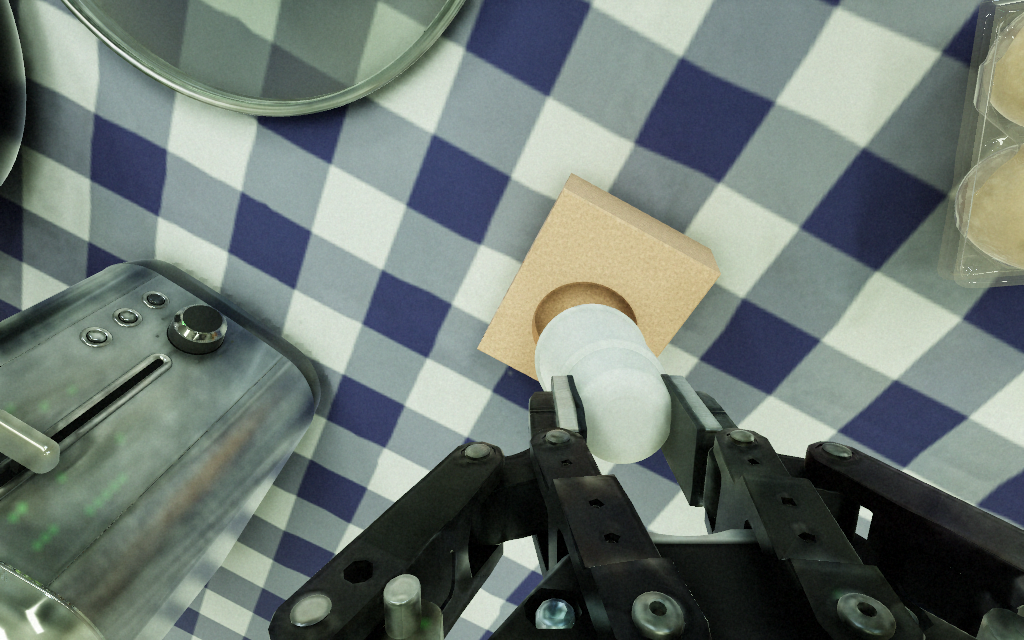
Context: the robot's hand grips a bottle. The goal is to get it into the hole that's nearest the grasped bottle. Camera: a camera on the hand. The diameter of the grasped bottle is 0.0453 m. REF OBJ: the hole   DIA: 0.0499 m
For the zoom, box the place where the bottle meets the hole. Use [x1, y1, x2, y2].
[400, 110, 810, 520]
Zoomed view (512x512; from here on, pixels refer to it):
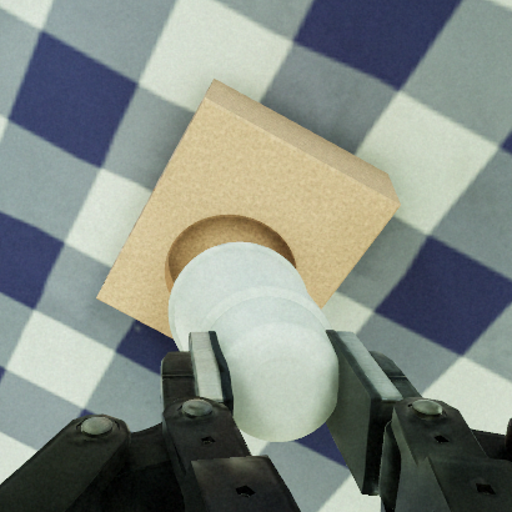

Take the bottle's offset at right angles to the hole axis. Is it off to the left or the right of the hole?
right

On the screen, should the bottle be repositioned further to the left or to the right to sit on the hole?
It should be repositioned further to the left.

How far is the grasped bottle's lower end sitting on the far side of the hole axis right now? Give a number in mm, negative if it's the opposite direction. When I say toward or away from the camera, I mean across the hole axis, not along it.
-7.1

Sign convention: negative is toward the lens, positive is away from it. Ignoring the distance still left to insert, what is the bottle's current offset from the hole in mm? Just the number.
-7.1

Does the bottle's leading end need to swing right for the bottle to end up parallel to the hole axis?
yes

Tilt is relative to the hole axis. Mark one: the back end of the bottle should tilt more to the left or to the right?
left

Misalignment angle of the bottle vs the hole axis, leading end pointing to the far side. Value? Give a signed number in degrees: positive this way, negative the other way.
17

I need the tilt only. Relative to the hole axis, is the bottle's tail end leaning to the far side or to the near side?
near side

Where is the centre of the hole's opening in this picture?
(229, 275)

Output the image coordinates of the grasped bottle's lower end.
(237, 310)

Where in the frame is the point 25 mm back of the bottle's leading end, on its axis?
(249, 331)

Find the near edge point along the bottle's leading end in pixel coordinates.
(243, 241)

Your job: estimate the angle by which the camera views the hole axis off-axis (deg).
27

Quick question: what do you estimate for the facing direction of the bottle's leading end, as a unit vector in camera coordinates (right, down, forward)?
[0.00, -0.17, 0.99]

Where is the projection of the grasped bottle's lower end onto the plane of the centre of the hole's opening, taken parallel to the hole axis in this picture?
(243, 260)

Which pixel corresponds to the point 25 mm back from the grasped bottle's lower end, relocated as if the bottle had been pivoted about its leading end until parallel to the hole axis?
(232, 353)
